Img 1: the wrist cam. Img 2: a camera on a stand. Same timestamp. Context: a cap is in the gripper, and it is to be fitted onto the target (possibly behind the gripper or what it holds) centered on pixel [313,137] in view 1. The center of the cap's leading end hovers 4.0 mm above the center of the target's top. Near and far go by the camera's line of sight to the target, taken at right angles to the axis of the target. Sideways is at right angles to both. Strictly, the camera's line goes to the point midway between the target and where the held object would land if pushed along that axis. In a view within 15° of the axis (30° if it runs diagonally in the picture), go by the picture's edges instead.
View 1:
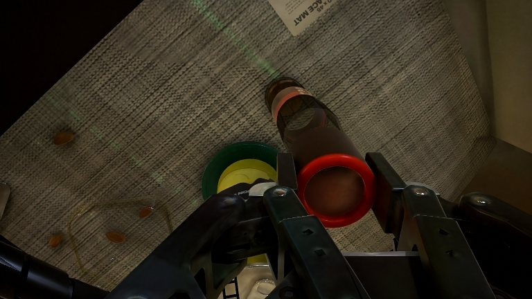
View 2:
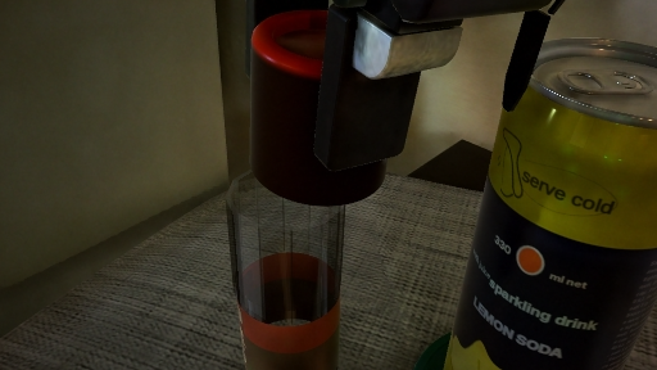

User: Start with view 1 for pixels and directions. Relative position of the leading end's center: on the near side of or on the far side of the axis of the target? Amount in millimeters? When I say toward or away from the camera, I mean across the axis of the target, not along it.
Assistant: 12 mm to the far side
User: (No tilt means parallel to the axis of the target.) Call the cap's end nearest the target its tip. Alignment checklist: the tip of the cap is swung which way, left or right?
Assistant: right
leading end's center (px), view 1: (321, 160)
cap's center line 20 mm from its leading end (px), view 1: (327, 177)
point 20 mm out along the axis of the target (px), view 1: (321, 150)
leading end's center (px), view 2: (318, 163)
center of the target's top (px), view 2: (287, 193)
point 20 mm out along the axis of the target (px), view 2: (286, 129)
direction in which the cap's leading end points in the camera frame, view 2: [-0.11, 0.79, 0.60]
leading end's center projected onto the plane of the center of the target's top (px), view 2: (318, 175)
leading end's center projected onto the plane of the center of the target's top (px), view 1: (320, 157)
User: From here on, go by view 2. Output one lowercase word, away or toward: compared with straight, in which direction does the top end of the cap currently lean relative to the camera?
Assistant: toward
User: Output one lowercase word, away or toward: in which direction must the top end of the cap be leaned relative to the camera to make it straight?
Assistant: away
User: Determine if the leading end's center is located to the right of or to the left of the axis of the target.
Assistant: right
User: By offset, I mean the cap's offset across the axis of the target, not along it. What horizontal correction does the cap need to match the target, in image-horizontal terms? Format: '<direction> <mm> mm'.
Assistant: left 9 mm
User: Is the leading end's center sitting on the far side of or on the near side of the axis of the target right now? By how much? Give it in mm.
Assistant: 9 mm to the far side
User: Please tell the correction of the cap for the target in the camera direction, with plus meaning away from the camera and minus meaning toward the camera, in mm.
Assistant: -9 mm
